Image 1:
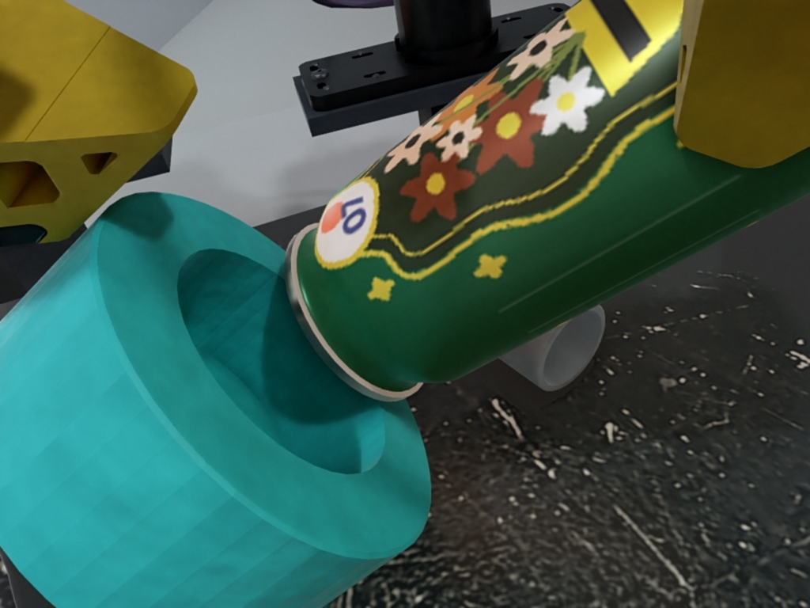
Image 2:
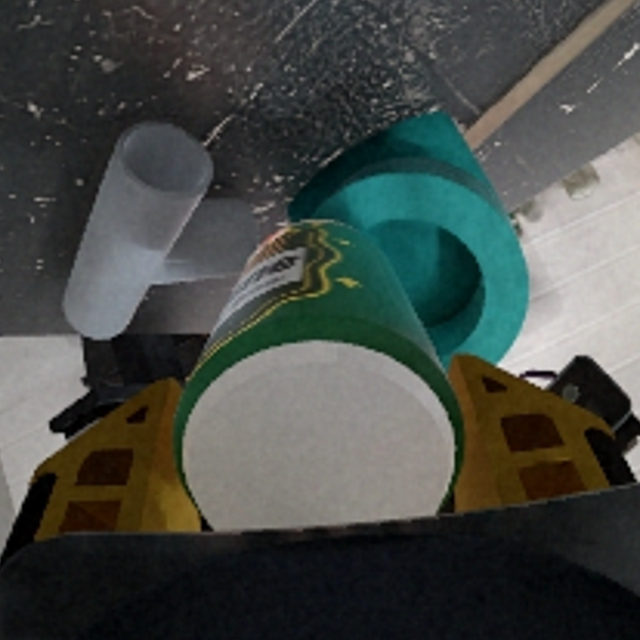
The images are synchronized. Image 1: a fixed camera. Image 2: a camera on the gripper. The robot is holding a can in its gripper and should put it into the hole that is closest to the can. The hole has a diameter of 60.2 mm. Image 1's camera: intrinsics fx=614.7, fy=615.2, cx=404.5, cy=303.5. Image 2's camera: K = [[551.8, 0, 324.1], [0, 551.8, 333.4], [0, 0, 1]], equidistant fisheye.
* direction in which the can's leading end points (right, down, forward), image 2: [-0.01, -0.36, 0.93]
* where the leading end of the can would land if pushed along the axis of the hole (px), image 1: [339, 327]

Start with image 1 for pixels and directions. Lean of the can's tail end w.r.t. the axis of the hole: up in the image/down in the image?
down
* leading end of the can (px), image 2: [318, 287]
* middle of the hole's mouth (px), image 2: [406, 294]
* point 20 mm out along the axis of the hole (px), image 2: [402, 316]
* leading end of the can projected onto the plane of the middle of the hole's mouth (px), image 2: [322, 281]
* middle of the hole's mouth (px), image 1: [292, 354]
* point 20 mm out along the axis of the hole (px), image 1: [357, 297]

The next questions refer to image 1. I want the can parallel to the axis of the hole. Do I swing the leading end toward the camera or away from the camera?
toward
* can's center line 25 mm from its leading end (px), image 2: [318, 308]
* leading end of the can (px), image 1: [358, 311]

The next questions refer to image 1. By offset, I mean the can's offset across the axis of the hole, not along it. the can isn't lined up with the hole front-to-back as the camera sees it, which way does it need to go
forward, toward the camera

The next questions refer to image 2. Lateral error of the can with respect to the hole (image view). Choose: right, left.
Left

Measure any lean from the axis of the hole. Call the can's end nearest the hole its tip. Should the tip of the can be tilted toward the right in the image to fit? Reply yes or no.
yes

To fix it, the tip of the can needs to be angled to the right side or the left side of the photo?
It needs to be angled to the right side.
